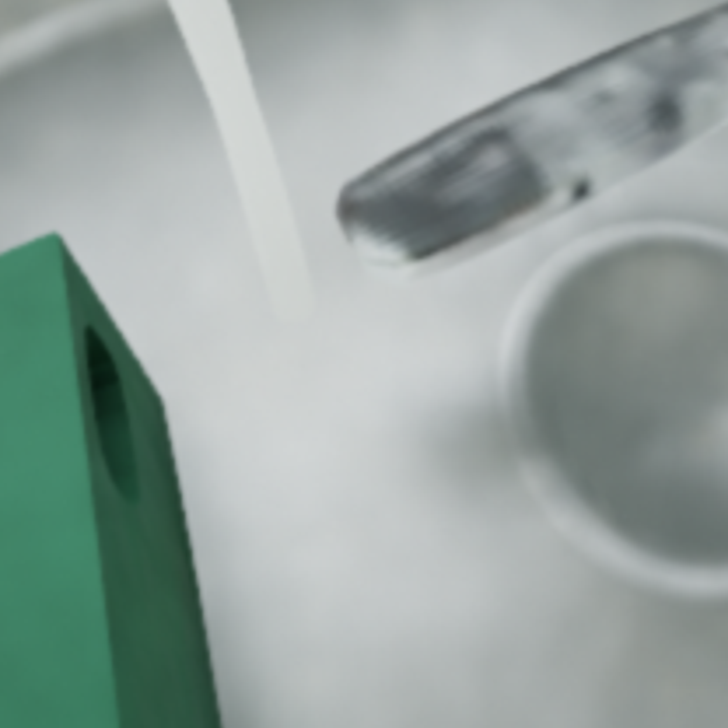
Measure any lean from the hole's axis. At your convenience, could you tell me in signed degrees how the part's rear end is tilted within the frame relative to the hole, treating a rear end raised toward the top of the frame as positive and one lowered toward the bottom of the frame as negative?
+6.8°

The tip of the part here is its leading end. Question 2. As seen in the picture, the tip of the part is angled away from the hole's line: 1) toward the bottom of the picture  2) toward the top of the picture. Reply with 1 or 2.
1

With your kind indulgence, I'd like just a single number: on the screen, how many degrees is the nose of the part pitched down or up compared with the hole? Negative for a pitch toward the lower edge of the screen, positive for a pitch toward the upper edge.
-6.8°

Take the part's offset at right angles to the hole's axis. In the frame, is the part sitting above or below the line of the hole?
Above

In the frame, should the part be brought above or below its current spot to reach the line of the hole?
Below

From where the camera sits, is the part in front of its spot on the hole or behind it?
behind

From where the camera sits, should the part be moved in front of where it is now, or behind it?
in front

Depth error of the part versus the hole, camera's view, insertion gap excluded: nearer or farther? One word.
farther
